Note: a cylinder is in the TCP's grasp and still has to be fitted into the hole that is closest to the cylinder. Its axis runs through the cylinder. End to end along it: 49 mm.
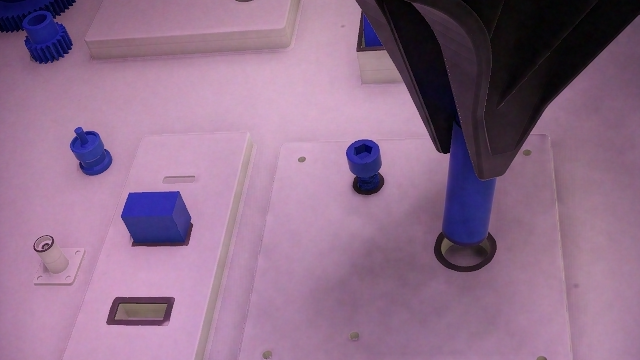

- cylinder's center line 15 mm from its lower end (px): (468, 199)
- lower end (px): (464, 230)
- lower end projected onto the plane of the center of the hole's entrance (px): (465, 247)
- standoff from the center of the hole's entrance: 0.95 cm

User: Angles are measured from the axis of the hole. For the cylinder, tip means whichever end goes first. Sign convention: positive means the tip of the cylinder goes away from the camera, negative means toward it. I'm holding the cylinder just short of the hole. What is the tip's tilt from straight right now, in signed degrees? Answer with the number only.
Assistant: -7.2
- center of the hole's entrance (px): (465, 246)
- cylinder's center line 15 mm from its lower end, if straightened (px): (463, 203)

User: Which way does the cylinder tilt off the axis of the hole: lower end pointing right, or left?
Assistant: left

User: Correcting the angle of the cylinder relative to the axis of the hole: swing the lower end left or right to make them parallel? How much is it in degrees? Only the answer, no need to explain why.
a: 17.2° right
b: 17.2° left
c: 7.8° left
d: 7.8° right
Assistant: d
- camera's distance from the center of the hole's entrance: 29.4 cm

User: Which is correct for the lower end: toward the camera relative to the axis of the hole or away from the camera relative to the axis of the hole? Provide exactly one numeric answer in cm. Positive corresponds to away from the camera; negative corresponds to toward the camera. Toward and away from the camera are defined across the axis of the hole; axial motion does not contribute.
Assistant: -0.02
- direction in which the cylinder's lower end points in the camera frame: [0.02, 0.75, 0.66]
